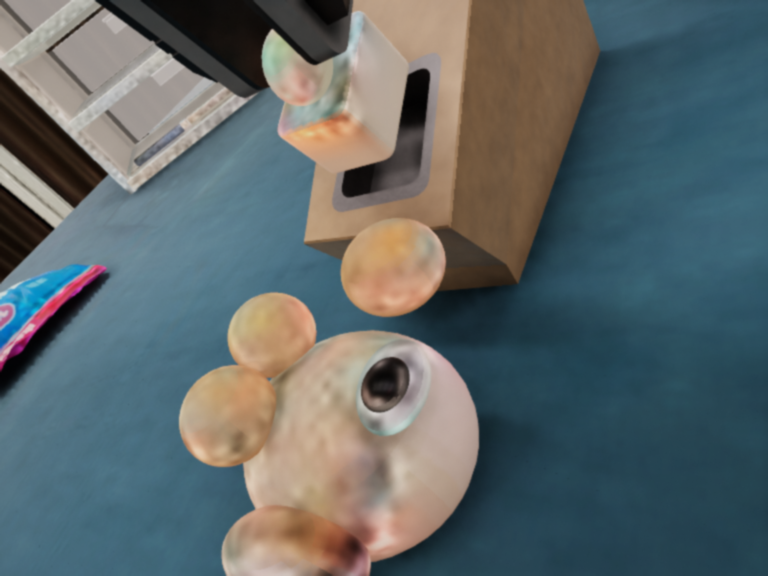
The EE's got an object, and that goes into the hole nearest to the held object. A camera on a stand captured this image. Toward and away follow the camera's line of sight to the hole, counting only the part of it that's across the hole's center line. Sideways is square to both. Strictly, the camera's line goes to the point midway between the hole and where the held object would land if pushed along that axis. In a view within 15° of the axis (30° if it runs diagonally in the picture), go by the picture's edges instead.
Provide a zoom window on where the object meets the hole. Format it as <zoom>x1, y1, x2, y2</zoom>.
<zoom>240, 0, 490, 250</zoom>
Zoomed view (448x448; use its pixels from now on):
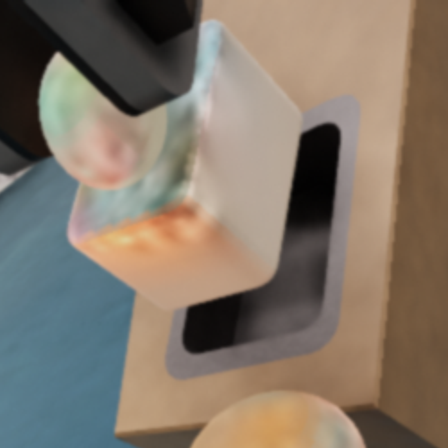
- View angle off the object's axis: 52 degrees
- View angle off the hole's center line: 47 degrees
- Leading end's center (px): (232, 215)
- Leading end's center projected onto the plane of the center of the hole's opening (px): (247, 227)
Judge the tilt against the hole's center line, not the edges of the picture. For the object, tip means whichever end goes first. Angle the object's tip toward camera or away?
away
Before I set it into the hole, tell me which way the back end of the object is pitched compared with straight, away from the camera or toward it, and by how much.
Away from the camera by 3°
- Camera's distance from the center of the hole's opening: 14.5 cm
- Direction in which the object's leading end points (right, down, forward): [0.58, 0.31, 0.75]
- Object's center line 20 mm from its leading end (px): (137, 130)
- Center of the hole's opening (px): (258, 240)
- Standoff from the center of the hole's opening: 3.5 mm
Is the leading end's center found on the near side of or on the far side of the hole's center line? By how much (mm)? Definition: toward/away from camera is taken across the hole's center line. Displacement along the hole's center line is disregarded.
3.5 mm to the far side
